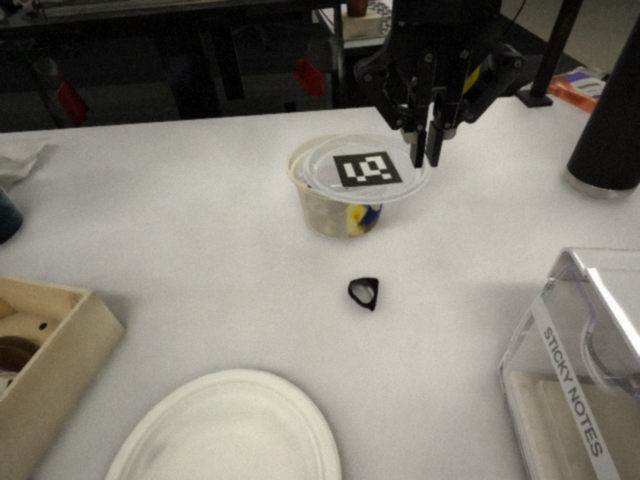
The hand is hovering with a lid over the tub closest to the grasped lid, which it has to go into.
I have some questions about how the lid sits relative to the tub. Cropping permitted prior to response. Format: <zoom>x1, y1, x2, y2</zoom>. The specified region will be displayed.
<zoom>220, 70, 490, 340</zoom>
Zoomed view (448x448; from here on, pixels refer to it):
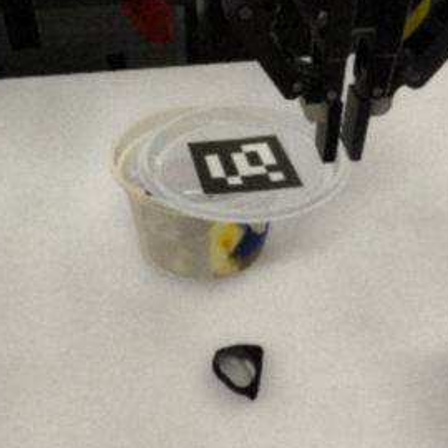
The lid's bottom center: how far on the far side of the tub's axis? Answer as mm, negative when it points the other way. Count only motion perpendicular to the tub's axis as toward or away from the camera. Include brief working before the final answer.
Bottom at [241, 167], tub at [201, 149]
Gap along the axis ≈ 3.5 mm
Pushed straight in, it lands at [241, 172]
Its miss has a component of 23.7 px nearer to the camera
Scale that way ≈ 0.93 px/mm
Offset = 23.7 / 0.93 = 25.5 mm
Answer: -25.5
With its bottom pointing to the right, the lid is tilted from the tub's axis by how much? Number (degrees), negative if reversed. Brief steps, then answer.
Bottom at [241, 167]
10 mm back along its center line: [242, 153]
If it were straight, that would be at [242, 153]
The difference has a component of 0.0 px to the left
At about 1.77 px/mm, that's 0.0 / 1.77 = 0.0 mm
Its rear end leans asin(0.0 / 10) = 0° that way
Answer: 0
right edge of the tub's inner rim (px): [290, 148]
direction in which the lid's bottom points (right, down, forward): [0.06, 0.72, 0.69]
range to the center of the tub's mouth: 38.4 cm
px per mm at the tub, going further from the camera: 0.9
